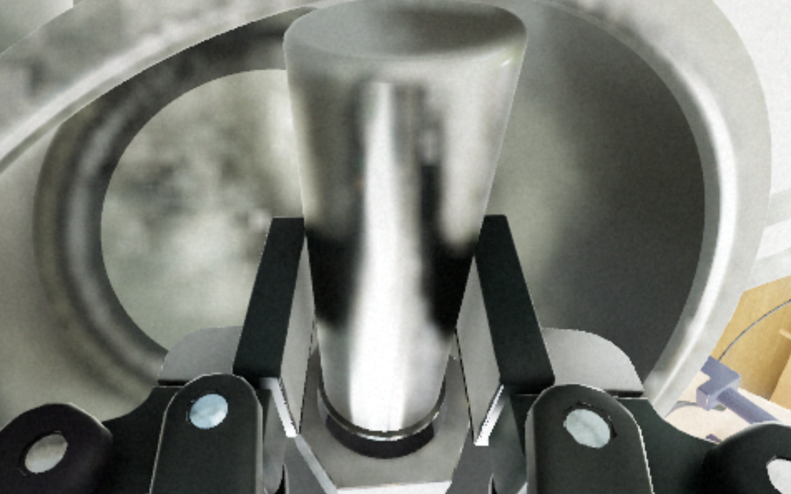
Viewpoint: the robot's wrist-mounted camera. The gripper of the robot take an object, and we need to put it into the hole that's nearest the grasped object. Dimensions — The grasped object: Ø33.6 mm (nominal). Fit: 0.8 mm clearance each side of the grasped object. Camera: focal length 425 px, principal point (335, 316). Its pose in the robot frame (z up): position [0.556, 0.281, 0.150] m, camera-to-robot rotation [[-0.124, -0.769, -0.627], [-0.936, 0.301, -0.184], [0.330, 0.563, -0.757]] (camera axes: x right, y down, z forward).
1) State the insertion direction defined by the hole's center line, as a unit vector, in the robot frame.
[-0.96, -0.02, -0.26]
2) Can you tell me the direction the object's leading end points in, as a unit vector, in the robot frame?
[-0.99, 0.02, -0.17]
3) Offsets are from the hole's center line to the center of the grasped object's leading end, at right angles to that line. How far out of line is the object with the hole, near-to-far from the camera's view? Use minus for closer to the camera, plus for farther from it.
+1.5 mm
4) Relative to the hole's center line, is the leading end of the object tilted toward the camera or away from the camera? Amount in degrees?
toward, 6°
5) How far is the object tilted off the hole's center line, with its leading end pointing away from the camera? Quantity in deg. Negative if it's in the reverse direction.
-6
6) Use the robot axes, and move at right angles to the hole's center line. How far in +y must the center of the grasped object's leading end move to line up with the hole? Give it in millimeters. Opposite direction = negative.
0.4
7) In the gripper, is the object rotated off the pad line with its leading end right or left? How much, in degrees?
left, 1°
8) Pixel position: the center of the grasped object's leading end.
(381, 382)
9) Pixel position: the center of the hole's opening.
(381, 394)
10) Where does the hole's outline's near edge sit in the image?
(377, 458)
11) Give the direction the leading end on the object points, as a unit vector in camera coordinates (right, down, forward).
[0.05, 0.67, 0.74]
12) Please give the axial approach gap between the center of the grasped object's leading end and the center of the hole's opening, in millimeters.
4.2 mm
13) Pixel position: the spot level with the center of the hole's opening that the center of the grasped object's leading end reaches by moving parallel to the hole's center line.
(380, 389)
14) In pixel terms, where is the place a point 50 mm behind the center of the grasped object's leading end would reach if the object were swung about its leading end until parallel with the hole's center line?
(390, 249)
